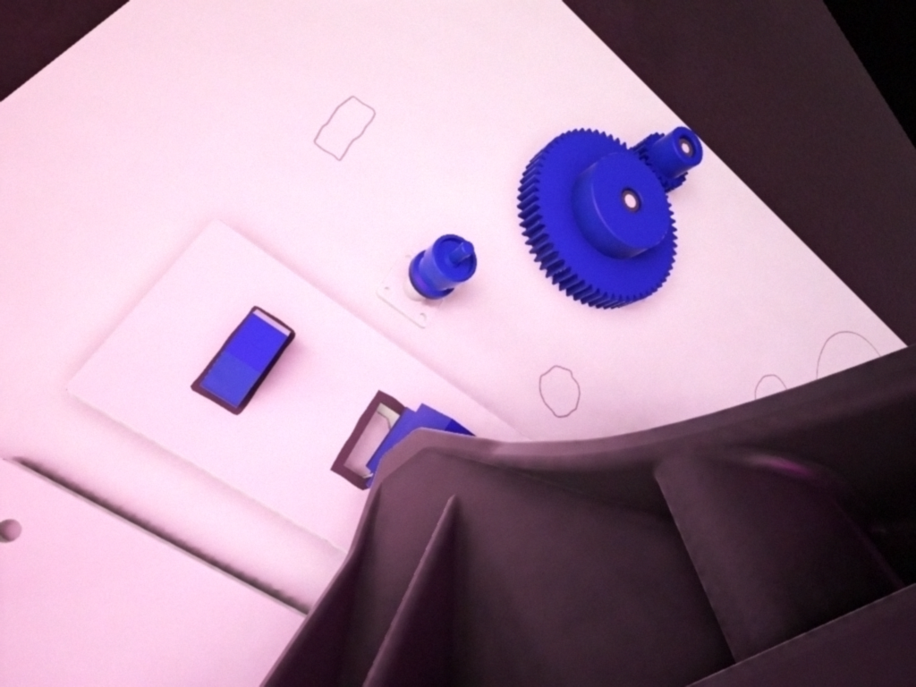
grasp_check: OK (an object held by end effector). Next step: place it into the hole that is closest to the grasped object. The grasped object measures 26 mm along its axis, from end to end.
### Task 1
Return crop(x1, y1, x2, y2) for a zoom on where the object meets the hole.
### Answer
crop(320, 360, 480, 520)
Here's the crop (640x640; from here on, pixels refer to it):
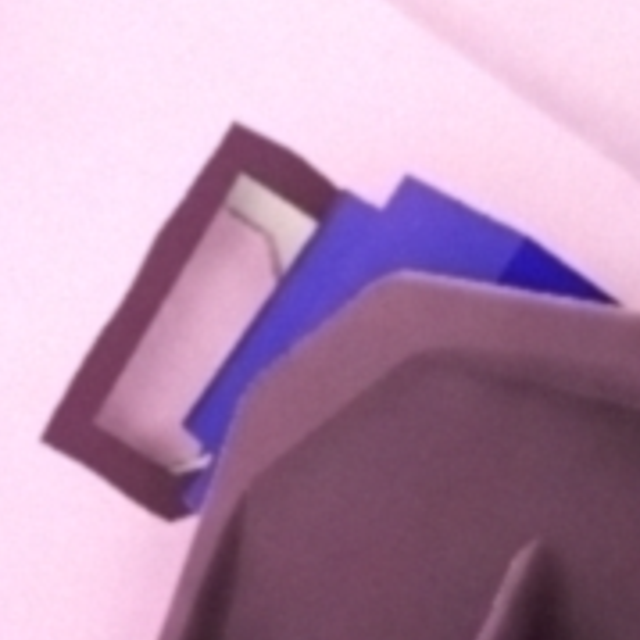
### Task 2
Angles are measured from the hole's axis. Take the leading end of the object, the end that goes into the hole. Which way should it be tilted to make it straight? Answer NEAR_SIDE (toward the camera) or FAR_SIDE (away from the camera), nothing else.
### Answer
NEAR_SIDE
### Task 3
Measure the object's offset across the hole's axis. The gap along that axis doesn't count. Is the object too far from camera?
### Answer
Yes
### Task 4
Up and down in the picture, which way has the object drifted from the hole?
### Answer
Down
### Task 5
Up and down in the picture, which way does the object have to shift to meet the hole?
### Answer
Up
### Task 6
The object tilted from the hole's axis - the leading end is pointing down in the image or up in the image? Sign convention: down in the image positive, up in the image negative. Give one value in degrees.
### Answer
-18
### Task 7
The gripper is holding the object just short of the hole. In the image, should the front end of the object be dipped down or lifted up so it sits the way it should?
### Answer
down
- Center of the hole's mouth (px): [233, 333]
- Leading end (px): [312, 338]
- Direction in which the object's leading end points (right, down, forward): [-0.43, -0.10, 0.90]
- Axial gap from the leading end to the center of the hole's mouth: 8 mm
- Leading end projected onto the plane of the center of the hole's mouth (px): [267, 346]
